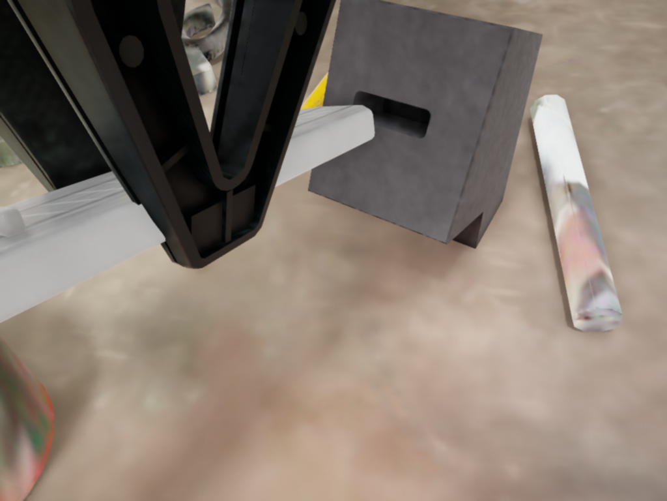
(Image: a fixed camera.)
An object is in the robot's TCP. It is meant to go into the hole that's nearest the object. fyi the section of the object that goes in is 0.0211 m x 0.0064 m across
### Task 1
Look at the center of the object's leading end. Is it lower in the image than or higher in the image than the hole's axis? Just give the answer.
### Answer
Higher

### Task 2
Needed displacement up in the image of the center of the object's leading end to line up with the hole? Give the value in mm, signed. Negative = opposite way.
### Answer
-0.9

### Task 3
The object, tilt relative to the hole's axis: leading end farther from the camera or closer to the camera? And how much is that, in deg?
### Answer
Closer, 5°

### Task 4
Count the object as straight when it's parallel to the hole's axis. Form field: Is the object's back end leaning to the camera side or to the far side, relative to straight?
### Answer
The back end leans 5° to the far side.

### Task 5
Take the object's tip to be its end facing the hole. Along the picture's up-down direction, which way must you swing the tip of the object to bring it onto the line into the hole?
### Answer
Downward

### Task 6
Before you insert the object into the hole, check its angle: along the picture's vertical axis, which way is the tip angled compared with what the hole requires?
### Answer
Up

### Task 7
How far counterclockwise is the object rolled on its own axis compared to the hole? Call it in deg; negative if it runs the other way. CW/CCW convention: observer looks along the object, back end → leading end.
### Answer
17

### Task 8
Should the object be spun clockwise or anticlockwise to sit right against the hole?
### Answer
clockwise

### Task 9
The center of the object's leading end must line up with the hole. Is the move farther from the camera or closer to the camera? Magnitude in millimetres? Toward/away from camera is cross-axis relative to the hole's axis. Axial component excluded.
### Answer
Farther, 1.8 mm

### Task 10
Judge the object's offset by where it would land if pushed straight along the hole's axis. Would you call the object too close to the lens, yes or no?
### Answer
Yes
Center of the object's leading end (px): (343, 119)
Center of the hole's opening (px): (389, 114)
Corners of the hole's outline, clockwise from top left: (355, 89), (431, 111), (424, 140), (350, 117)
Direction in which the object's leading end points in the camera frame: [0.54, -0.40, 0.74]
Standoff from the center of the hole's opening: 28.1 mm
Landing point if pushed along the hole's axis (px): (394, 109)
